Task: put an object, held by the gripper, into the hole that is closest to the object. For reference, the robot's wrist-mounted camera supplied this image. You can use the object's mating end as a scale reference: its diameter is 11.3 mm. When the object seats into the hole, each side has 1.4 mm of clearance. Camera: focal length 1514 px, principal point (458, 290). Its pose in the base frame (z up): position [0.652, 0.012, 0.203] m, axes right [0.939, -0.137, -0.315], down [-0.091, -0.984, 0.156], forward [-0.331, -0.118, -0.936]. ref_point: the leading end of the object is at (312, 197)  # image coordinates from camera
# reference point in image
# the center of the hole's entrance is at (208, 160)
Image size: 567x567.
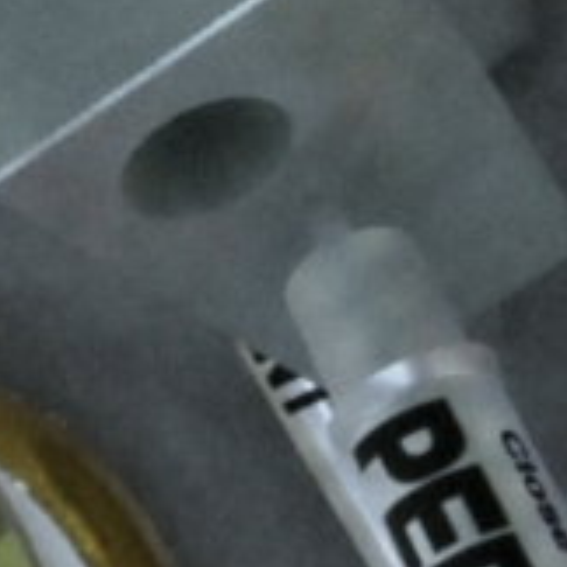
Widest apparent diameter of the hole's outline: 185 px
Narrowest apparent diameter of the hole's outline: 102 px
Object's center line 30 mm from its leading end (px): (464, 499)
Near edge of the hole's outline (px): (181, 112)
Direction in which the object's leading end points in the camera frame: [-0.41, -0.76, 0.49]
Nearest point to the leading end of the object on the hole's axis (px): (217, 178)
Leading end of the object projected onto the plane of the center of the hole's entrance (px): (303, 179)

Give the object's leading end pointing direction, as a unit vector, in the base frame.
[-0.48, 0.75, -0.45]

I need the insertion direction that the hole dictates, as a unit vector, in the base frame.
[-0.49, 0.79, -0.37]

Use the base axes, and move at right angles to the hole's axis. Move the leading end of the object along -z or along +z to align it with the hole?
+z

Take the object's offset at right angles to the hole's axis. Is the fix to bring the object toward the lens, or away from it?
Toward the lens, 9 mm.

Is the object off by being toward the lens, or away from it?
Away from the lens, 9 mm.

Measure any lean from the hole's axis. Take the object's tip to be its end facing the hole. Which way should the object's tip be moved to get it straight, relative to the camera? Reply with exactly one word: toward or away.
toward

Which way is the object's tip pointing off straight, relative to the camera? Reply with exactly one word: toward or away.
away

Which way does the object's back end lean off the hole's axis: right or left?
Left

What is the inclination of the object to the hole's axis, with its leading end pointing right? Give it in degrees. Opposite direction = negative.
+2
